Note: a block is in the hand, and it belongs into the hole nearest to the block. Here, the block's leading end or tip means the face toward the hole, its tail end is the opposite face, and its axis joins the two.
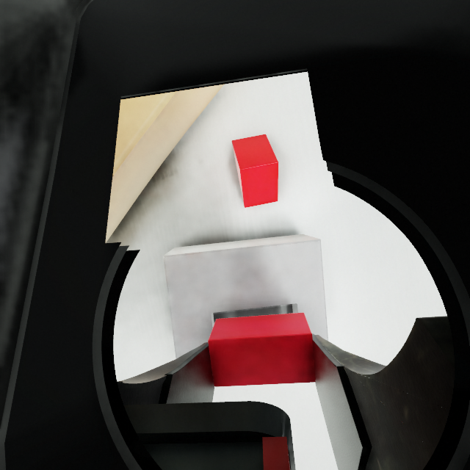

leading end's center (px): (261, 335)
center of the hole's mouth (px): (256, 330)
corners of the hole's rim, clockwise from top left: (211, 312), (297, 303), (301, 346), (215, 356)
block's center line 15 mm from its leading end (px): (261, 349)
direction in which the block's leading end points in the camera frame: [0.09, -0.13, 0.99]
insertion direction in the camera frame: [-0.04, -0.08, 1.00]
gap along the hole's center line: 12.1 mm
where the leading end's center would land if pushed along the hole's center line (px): (259, 327)
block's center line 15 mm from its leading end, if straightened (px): (265, 348)
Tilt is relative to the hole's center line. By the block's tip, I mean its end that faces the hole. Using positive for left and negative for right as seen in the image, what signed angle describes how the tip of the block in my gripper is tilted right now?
-8°
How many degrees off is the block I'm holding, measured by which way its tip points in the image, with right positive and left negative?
8°
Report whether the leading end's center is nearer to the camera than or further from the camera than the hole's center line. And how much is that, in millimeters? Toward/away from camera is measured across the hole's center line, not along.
1.4 mm nearer
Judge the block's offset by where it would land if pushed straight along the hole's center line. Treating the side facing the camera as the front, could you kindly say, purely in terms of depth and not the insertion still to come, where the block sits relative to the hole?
In front of it
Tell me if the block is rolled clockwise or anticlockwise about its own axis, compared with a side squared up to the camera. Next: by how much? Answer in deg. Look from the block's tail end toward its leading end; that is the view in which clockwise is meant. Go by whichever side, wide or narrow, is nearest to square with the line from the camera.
6 degrees anticlockwise
